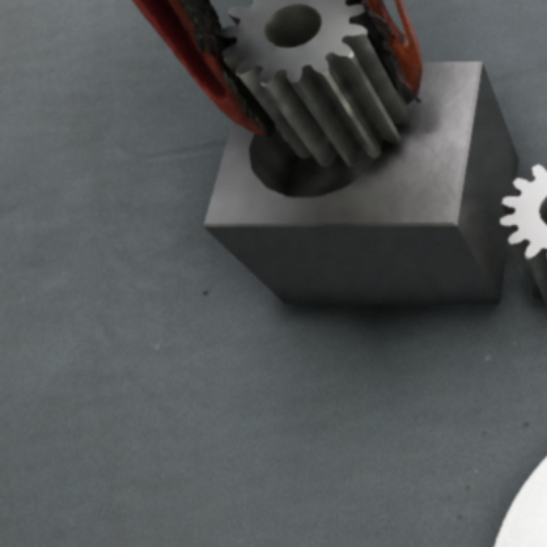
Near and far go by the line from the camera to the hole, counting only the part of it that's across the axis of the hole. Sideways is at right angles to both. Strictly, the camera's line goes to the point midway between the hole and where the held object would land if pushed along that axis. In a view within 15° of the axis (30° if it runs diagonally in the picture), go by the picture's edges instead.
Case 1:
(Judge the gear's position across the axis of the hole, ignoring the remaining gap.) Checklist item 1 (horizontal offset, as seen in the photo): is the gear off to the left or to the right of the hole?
Right
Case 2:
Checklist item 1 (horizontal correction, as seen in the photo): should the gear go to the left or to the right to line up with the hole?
Left
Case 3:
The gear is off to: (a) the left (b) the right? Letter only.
b
